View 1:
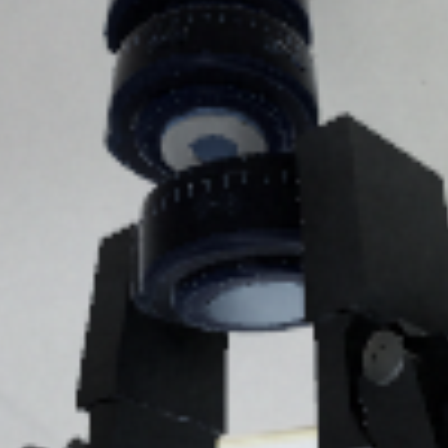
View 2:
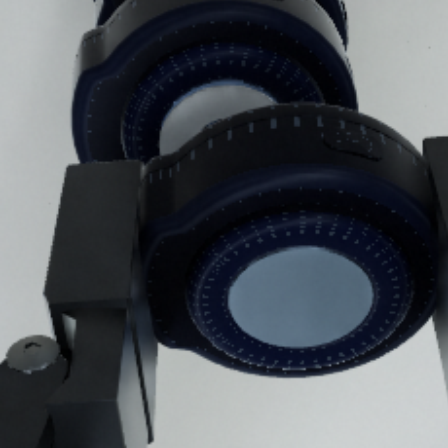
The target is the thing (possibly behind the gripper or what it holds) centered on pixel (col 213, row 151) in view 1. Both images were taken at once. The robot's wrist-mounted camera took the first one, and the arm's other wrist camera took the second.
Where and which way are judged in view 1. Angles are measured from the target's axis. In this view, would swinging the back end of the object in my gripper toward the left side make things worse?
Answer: No
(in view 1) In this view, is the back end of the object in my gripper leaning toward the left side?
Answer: No
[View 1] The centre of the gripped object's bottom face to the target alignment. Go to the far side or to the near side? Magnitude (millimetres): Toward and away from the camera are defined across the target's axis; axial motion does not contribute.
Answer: 2.0 mm to the far side
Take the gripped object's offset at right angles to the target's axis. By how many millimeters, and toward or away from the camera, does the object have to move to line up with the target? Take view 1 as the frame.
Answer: 2.0 mm away from the camera.
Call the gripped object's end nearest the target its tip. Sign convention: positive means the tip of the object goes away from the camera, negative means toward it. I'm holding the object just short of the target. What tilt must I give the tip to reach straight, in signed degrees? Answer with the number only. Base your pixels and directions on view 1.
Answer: 8
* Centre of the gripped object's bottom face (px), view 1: [253, 208]
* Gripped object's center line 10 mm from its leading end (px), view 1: [259, 289]
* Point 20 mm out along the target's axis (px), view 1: [208, 291]
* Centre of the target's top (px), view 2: [226, 145]
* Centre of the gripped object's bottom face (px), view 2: [285, 212]
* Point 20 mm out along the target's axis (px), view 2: [239, 257]
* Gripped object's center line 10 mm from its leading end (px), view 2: [290, 284]
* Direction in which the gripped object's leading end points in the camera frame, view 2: [-0.07, -0.70, 0.71]
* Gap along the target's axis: 10.0 mm
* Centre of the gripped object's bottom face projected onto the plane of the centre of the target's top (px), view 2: [276, 159]
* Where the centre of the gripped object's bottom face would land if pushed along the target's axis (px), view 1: [253, 142]
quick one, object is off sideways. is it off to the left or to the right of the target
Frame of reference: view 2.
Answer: to the right
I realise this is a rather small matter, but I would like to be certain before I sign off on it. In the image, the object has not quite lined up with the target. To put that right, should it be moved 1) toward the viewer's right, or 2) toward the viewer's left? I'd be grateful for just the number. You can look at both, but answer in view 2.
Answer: 2
